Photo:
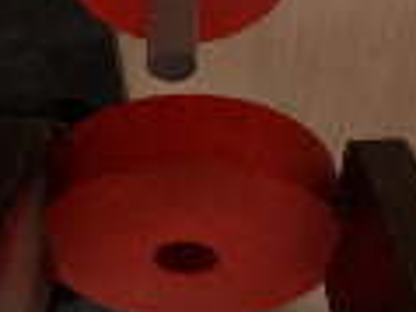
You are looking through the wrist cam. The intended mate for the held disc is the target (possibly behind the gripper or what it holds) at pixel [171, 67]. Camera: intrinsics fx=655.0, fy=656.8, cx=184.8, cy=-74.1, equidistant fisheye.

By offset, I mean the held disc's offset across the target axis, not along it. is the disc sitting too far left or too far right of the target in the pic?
too far right

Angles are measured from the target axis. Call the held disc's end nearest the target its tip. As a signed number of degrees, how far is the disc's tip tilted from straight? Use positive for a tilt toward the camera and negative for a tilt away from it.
-5.3°

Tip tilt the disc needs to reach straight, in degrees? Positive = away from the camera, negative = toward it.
-5.3°

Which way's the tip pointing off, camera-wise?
Away from the camera.

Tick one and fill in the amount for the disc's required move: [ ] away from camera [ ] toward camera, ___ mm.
Toward camera, 9 mm

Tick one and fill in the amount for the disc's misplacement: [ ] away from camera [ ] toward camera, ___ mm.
Away from camera, 9 mm
